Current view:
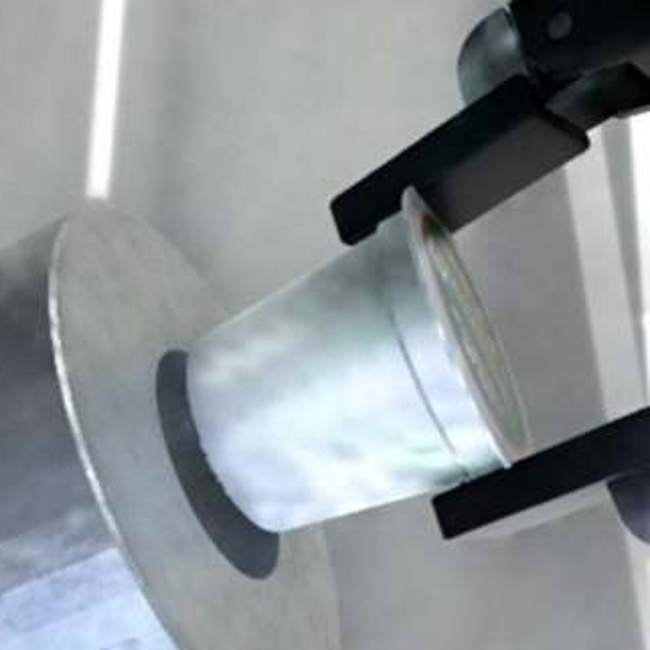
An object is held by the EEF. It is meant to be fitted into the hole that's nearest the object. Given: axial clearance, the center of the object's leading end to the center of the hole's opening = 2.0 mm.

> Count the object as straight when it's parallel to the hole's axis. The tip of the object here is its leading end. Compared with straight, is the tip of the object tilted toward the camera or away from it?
The tip is tilted 4° away from the camera.
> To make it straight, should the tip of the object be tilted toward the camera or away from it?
The tip should be tilted 4° toward the camera.
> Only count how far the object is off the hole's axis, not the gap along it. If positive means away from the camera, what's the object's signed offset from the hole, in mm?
+6 mm
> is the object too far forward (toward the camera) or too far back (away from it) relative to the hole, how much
too far back, 6 mm
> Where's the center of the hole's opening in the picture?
(222, 463)
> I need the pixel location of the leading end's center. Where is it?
(235, 437)
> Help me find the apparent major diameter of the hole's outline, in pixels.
248
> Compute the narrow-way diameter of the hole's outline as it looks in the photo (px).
83
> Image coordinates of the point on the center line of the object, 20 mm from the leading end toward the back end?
(337, 394)
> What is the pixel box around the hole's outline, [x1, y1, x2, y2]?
[156, 349, 279, 579]
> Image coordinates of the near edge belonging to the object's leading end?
(196, 453)
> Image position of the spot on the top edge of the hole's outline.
(173, 349)
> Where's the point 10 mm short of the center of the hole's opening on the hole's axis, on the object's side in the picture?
(274, 441)
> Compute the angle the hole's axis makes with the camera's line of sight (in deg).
70
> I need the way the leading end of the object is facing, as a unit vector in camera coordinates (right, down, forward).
[-0.86, 0.34, 0.38]
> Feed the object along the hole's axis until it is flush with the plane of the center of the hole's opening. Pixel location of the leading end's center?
(225, 442)
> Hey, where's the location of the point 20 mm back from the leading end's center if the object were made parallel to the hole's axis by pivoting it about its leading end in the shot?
(339, 393)
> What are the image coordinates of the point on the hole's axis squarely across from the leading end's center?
(232, 458)
